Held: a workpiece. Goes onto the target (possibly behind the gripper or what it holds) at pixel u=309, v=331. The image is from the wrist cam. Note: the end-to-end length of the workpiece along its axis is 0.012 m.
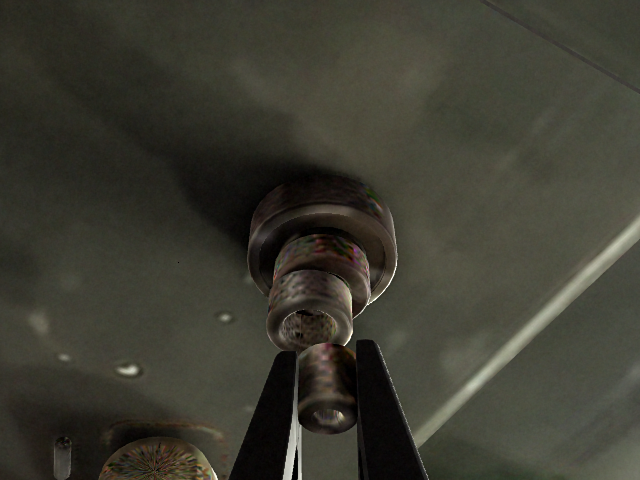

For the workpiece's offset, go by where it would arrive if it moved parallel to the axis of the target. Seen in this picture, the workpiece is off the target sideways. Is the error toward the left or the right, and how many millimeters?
Toward the right, 3.4 mm
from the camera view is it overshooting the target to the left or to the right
to the right
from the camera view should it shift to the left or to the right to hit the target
to the left
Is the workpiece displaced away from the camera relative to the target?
Yes
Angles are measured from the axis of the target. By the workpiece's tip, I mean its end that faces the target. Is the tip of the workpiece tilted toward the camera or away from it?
toward
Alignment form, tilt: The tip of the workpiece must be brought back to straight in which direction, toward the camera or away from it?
The tip must be brought back 5° away from the camera.
